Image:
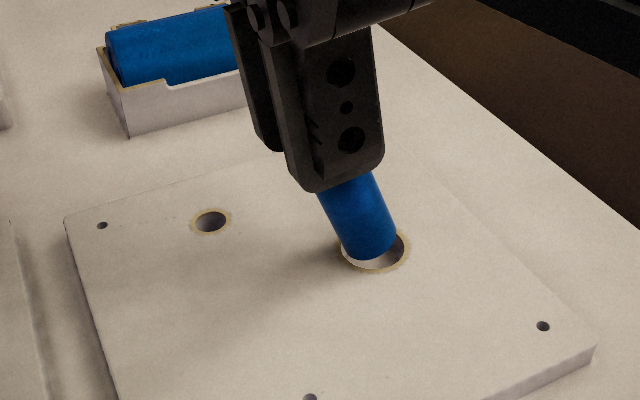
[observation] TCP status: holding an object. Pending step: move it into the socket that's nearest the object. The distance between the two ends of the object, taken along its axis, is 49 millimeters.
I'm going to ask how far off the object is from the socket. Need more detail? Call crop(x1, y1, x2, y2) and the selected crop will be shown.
crop(290, 170, 460, 340)
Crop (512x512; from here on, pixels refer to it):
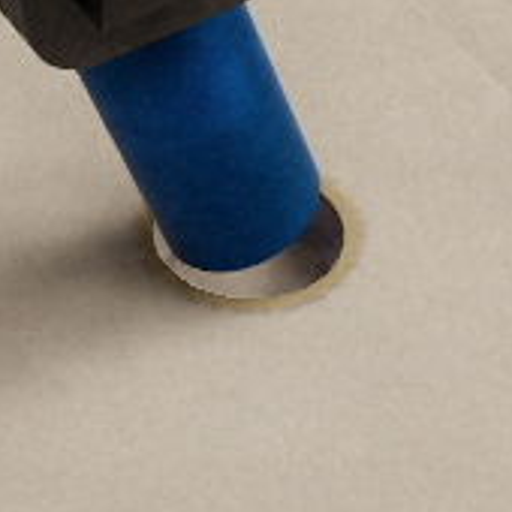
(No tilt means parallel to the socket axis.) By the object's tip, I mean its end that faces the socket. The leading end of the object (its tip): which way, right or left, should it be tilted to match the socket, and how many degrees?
Left, 19°
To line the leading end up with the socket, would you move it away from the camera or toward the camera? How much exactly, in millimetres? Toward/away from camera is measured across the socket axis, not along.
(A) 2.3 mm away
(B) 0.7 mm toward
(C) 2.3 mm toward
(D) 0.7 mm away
A
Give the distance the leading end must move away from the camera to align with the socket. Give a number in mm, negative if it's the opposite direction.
2.3
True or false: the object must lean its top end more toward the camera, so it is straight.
False
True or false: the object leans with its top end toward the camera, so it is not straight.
True
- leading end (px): [243, 208]
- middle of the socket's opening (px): [248, 230]
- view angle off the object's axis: 44°
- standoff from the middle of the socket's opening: 4.9 mm
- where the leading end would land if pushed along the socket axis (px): [242, 246]
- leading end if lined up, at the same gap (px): [249, 191]
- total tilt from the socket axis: 20°
